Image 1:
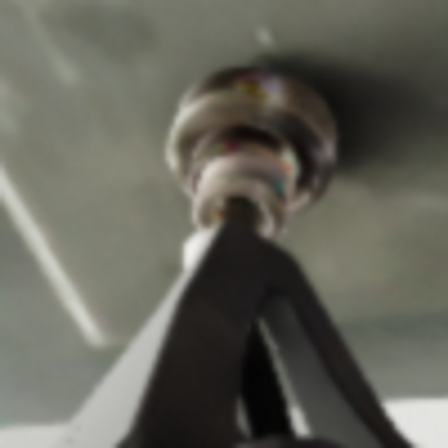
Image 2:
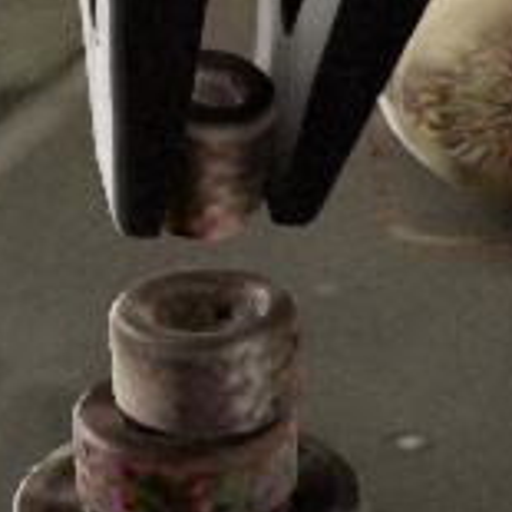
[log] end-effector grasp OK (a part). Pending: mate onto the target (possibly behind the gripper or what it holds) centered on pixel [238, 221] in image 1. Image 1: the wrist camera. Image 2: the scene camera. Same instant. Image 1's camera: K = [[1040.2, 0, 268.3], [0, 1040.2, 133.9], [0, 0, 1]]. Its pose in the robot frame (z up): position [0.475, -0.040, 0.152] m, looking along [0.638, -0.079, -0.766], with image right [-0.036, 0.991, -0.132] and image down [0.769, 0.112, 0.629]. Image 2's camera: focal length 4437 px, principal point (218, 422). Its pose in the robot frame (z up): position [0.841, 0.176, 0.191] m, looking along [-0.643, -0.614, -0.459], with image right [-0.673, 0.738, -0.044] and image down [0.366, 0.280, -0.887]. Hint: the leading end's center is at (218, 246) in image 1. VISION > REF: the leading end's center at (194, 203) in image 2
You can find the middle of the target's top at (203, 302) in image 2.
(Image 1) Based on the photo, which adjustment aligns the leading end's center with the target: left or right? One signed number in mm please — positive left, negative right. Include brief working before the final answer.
Leading end at (218, 246), target at (238, 221)
Gap along the axis ≈ 7.9 mm
Pushed straight on, it lands at (226, 212)
Its miss has a component of 14.1 px left
Scale that way ≈ 5.95 px/mm
Offset = 14.1 / 5.95 = 2.4 mm
Answer: -2.4
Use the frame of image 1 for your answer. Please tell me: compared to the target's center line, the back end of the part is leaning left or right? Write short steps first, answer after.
Leading end at (218, 246)
10 mm back along its center line: (226, 294)
If it were straight, that would be at (207, 292)
The difference has a component of 19.0 px right
At about 6.47 px/mm, that's 19.0 / 6.47 = 2.9 mm
Its back end leans asin(2.9 / 10) = 17° that way, so its leading end points left
Answer: Right
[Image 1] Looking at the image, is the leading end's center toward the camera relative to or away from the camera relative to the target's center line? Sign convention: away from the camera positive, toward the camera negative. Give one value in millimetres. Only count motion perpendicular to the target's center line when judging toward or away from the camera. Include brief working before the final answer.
Image 1: leading end at (218, 246), target at (238, 221)
Image 2: leading end at (194, 203), target at (203, 302)
Let g be the gap along the axis, d the offset away from image 1's camera, and s the offset to the right in image 1
s ≈ -2.4 mm
In image 1 it looks 4.6 mm out along the axis: 0.71 g + 0.71 d + 0.01 s = 4.6
In image 2 it looks 8.3 mm out along the axis: 0.9 g - 0.27 d - 0.34 s = 8.3
Solving: g = 7.9 mm, d = -1.4 mm
Answer: -1.4
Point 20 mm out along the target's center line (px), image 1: (218, 311)
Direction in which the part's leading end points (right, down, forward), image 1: [-0.16, -0.67, 0.72]
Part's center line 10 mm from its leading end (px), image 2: (210, 108)
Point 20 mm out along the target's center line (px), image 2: (192, 82)
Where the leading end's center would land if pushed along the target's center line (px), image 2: (198, 288)
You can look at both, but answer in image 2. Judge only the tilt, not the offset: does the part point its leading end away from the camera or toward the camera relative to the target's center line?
Away
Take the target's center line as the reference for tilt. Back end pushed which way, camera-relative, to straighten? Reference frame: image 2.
Away from the camera.
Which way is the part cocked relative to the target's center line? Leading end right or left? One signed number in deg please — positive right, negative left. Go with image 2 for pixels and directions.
-10
